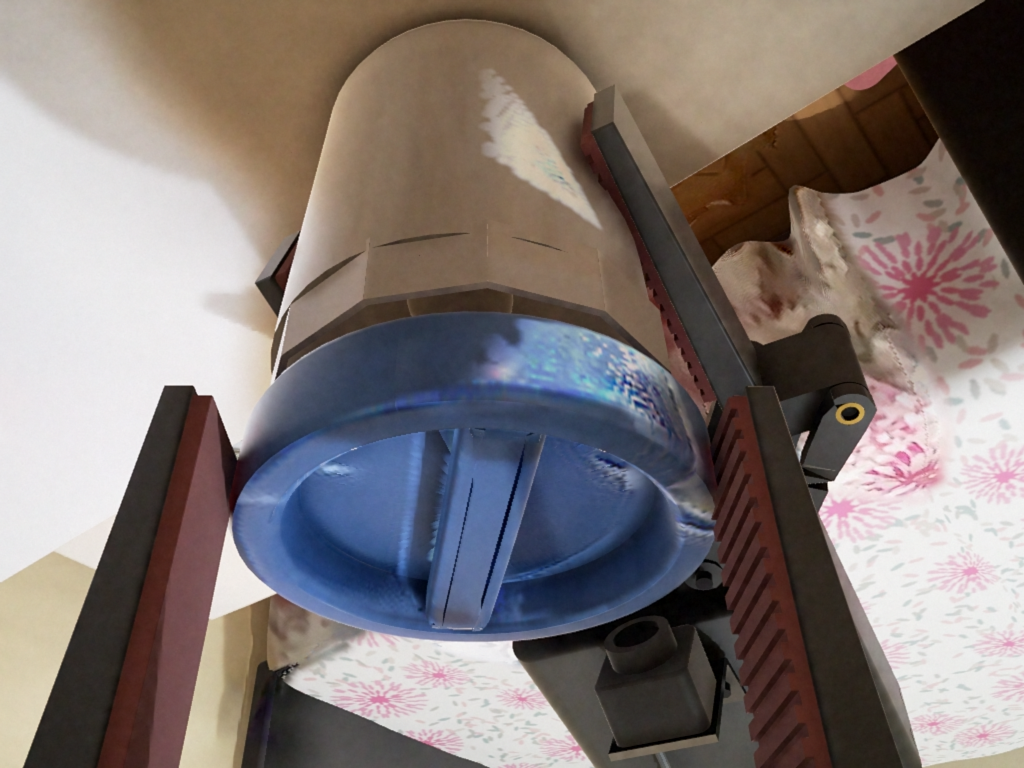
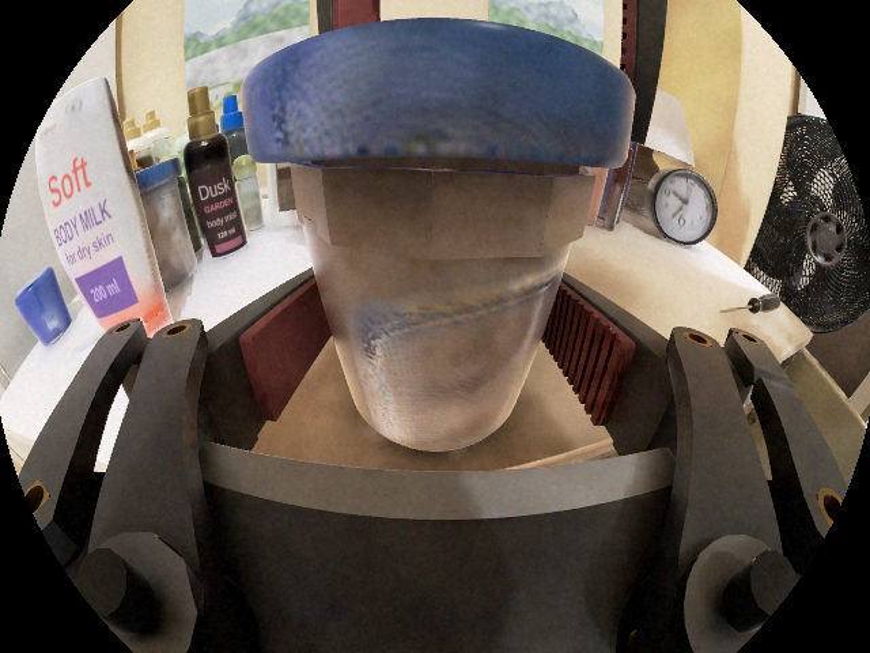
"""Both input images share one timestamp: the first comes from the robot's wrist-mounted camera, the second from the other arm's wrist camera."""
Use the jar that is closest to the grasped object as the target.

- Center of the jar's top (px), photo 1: [472, 432]
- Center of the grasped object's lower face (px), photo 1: [478, 466]
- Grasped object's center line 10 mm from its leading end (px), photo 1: [478, 511]
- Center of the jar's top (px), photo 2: [443, 146]
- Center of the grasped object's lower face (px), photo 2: [437, 133]
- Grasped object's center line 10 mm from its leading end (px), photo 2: [438, 94]
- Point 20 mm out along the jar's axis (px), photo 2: [446, 74]
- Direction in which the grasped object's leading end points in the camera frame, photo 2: [-0.01, 0.76, 0.65]
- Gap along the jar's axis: 3.9 mm
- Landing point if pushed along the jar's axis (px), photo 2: [437, 148]
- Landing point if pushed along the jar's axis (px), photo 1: [478, 449]
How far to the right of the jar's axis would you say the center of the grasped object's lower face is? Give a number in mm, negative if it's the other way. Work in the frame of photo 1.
1.2
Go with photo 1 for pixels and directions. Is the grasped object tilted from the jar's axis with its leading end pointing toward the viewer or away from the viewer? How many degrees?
1.4° toward
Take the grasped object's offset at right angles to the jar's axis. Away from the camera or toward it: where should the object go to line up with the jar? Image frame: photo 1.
Toward it
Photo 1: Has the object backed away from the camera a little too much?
Yes
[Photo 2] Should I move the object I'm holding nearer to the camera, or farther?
I should move it farther.
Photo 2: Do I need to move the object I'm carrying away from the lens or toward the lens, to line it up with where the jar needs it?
I need to move it away from the lens.
